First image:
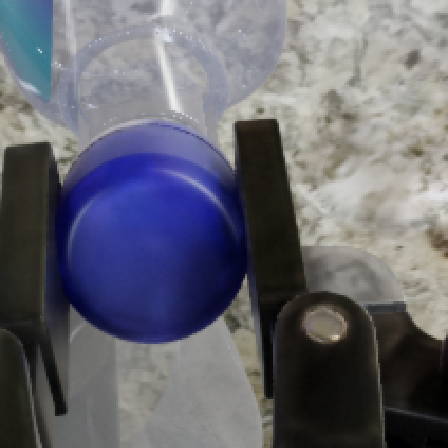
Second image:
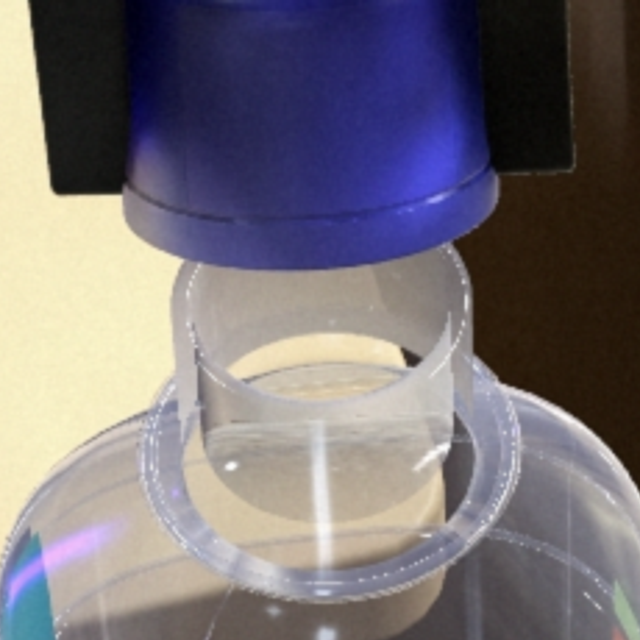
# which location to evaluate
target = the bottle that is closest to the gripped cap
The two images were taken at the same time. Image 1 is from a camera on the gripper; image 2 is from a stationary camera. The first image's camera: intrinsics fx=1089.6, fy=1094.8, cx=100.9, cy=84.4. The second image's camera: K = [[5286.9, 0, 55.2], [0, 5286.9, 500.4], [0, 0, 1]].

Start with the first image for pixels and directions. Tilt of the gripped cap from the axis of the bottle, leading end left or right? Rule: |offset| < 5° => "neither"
neither
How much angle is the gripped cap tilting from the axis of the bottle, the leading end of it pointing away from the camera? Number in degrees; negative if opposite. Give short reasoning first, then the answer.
If it were straight, the gripped cap would be seen about 44° from end-on
It's seen about 18° from end-on
Its tail end leans 44 - 18 = 26° toward the camera, so its leading end points away from the camera
Final answer: 26
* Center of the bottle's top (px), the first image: [149, 163]
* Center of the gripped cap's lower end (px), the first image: [151, 207]
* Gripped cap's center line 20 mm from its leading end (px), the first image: [149, 248]
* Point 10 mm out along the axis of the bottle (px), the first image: [153, 203]
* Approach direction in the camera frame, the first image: [-0.02, -0.61, 0.79]
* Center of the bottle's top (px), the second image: [320, 301]
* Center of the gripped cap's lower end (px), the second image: [310, 204]
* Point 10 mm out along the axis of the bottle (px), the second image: [316, 220]
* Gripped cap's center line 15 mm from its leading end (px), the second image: [301, 30]
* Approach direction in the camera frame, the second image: [0.07, 0.64, 0.77]
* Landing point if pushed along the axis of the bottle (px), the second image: [315, 297]
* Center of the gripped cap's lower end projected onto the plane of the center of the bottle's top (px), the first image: [147, 161]
